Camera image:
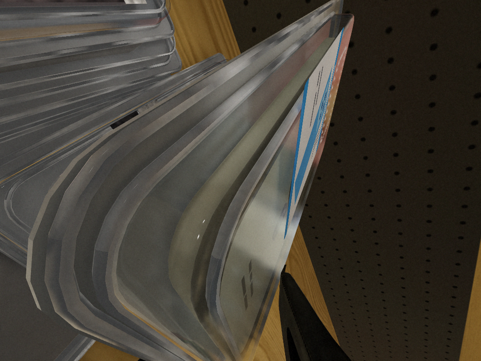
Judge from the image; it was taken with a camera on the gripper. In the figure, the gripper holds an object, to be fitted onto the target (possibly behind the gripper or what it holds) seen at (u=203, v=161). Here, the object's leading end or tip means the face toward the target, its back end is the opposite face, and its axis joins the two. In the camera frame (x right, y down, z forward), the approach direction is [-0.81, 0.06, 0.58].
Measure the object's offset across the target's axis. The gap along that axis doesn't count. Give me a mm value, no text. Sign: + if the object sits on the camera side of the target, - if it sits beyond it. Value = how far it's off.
-8.0
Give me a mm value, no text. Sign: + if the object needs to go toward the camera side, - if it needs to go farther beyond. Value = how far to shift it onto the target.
8.0
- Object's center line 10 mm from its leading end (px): [311, 142]
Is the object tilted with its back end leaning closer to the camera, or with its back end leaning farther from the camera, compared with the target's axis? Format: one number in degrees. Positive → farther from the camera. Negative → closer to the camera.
+10
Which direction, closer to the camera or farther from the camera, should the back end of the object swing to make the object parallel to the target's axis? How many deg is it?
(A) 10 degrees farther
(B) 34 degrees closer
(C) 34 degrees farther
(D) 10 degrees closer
D
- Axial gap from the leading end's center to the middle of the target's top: 60.3 mm
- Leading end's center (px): [292, 139]
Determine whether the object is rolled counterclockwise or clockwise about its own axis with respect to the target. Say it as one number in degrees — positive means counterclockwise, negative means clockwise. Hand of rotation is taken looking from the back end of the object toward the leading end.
+1
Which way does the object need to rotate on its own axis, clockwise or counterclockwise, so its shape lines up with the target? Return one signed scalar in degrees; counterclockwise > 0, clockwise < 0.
-1
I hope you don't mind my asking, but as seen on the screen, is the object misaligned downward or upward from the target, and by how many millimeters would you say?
Upward, 4.3 mm
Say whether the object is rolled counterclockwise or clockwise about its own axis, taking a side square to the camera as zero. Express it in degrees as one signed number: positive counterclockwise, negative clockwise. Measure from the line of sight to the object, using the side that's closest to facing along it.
+33
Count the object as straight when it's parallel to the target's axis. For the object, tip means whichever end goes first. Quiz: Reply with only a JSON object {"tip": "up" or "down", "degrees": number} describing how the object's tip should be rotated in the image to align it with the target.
{"tip": "down", "degrees": 20}
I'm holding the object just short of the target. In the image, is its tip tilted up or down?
Up
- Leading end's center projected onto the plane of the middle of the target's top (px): [210, 154]
